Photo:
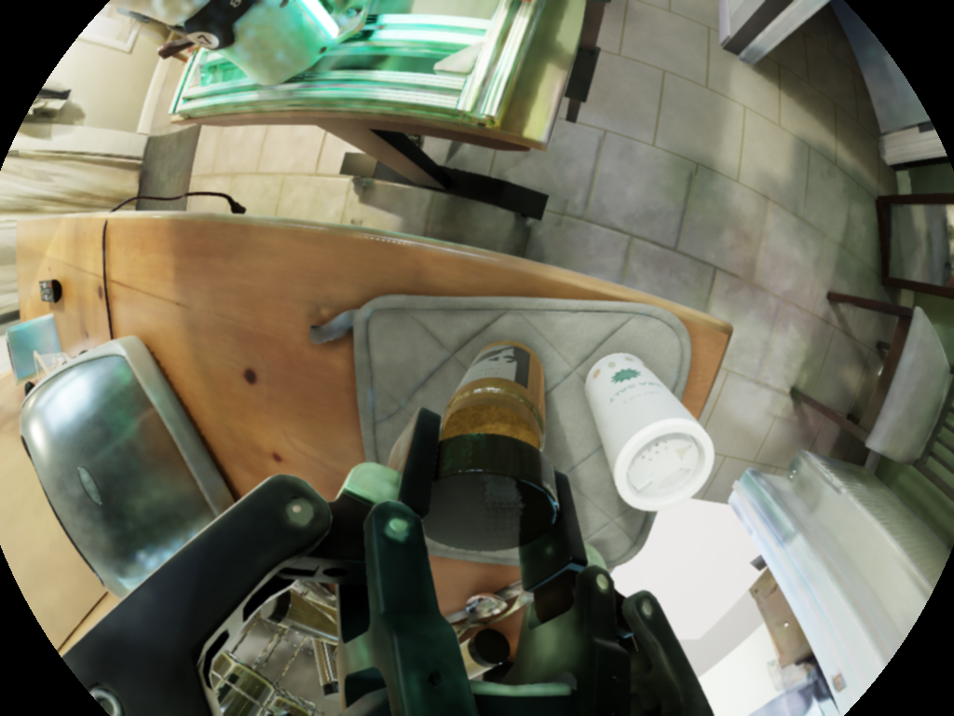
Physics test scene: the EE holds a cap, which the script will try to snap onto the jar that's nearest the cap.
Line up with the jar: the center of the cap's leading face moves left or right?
Left
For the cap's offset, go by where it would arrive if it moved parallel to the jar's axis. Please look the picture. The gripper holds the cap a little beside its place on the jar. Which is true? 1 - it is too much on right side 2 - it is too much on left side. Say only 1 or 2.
1
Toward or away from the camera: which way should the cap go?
Away from the camera
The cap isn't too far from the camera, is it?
No, it isn't.
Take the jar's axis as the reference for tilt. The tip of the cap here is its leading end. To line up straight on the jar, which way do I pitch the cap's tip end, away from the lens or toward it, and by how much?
Away from the lens, 14°
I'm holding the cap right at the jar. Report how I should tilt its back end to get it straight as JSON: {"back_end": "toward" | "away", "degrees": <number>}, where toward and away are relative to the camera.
{"back_end": "toward", "degrees": 14}
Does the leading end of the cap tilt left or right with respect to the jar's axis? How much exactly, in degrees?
10° left
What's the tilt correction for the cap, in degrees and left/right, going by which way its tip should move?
10° right
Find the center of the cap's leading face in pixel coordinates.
(482, 482)
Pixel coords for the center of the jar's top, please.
(489, 442)
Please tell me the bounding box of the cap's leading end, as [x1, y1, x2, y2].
[412, 432, 554, 519]
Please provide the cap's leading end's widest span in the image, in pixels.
142
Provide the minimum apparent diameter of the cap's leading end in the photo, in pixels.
87
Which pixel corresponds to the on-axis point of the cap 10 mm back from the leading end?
(482, 509)
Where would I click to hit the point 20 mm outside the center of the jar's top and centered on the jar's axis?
(482, 471)
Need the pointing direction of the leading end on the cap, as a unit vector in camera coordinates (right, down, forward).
[0.04, -0.53, 0.85]
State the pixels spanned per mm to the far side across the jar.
2.2
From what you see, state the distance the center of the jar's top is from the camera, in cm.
13.8 cm
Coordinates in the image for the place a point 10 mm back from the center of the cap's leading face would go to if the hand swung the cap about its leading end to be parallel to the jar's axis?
(477, 502)
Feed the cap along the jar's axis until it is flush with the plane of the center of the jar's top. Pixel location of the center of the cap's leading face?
(494, 436)
